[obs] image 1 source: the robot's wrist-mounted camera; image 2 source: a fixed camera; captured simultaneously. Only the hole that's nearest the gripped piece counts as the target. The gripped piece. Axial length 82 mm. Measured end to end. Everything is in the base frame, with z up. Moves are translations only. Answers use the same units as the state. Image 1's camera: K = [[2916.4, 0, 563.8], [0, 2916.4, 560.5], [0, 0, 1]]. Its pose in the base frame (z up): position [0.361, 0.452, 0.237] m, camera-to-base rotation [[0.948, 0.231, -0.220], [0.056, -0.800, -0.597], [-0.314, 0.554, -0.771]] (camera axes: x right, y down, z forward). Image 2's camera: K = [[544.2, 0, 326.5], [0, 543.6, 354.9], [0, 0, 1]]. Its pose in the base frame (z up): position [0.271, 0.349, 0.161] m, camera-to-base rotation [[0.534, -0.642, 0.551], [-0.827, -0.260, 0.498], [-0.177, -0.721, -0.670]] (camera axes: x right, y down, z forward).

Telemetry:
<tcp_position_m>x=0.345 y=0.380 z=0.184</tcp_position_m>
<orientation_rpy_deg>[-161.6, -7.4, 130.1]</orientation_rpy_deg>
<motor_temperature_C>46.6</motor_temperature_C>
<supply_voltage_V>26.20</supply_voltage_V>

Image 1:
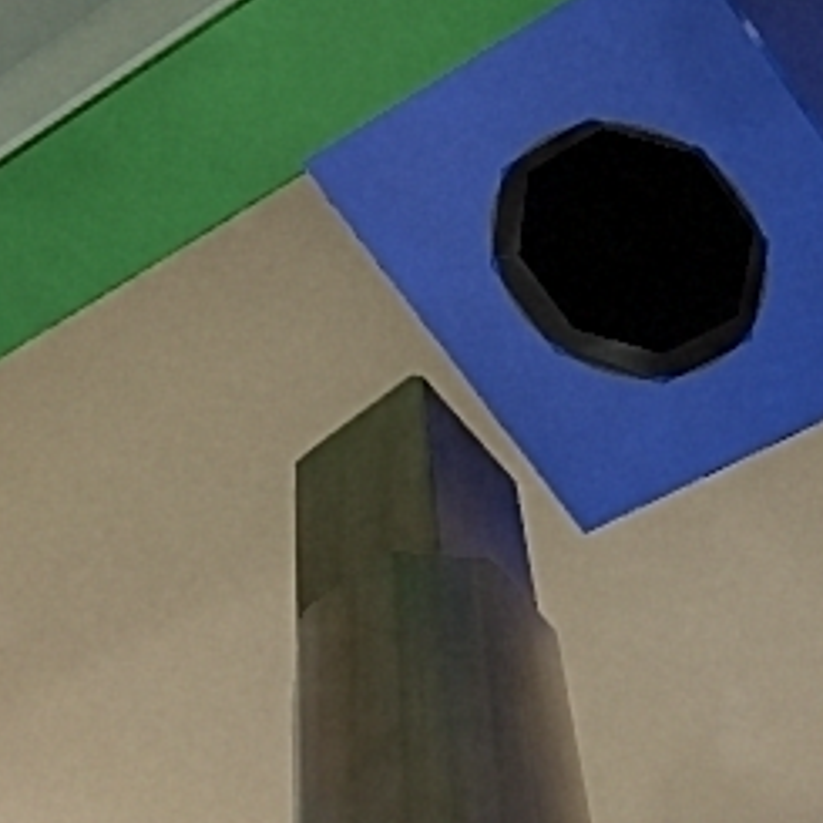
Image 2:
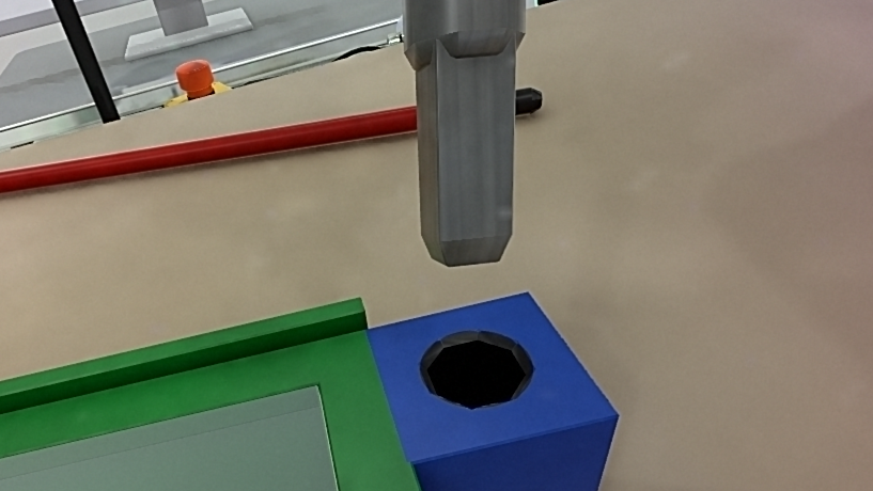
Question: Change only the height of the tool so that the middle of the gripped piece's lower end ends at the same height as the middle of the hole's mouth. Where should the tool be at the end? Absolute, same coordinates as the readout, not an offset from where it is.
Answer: x=0.345 y=0.380 z=0.162

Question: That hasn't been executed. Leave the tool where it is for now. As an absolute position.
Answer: x=0.345 y=0.380 z=0.184
